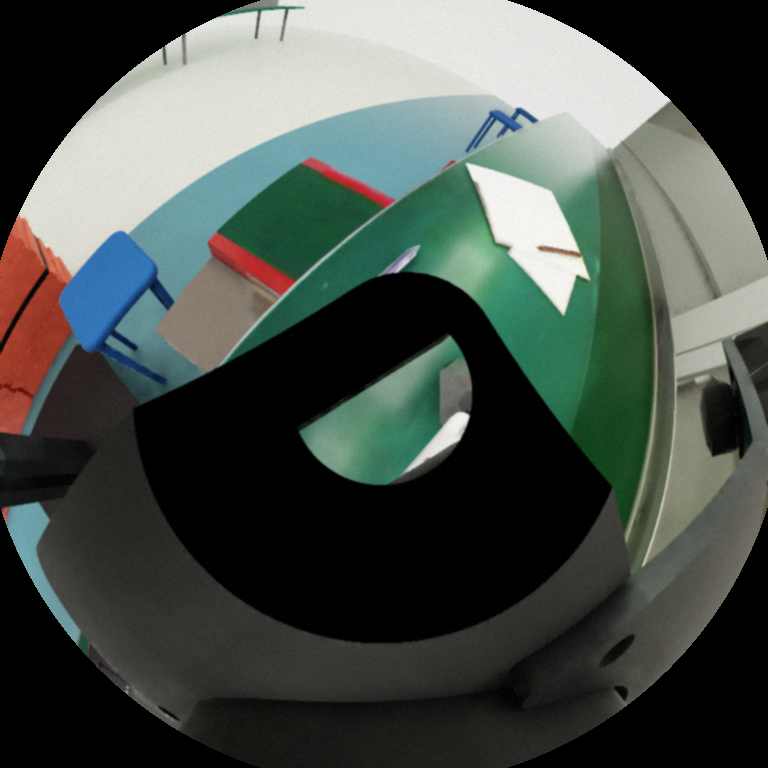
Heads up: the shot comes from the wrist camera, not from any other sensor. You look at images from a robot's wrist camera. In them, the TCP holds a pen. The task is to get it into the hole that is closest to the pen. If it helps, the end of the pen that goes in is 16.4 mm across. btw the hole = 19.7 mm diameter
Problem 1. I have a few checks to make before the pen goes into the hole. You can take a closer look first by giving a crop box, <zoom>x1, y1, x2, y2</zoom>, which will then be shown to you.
<zoom>420, 380, 520, 480</zoom>
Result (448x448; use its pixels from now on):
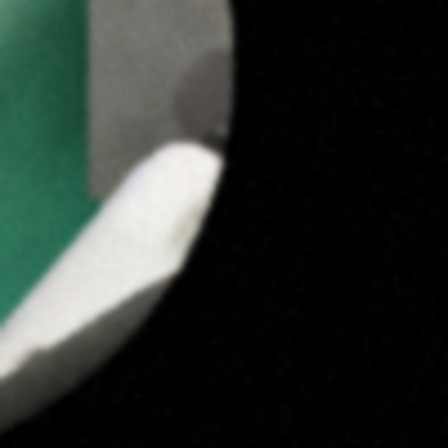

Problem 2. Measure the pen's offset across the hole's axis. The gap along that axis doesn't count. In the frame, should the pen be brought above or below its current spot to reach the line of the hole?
Above

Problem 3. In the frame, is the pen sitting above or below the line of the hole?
Below

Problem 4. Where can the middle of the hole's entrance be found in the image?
(231, 107)

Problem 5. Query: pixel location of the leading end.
(226, 136)

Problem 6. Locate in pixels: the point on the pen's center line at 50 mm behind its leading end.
(111, 297)

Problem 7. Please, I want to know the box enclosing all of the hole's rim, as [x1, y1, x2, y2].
[172, 48, 291, 163]

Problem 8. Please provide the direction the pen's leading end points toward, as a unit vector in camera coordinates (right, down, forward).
[0.54, -0.33, 0.78]

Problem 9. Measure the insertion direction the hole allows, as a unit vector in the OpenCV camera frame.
[0.54, -0.32, 0.78]

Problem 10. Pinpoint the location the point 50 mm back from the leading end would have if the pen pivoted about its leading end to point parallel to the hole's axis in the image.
(112, 296)

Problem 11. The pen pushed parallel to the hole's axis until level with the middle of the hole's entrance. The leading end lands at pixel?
(228, 133)

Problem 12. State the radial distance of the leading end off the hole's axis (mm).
5 mm
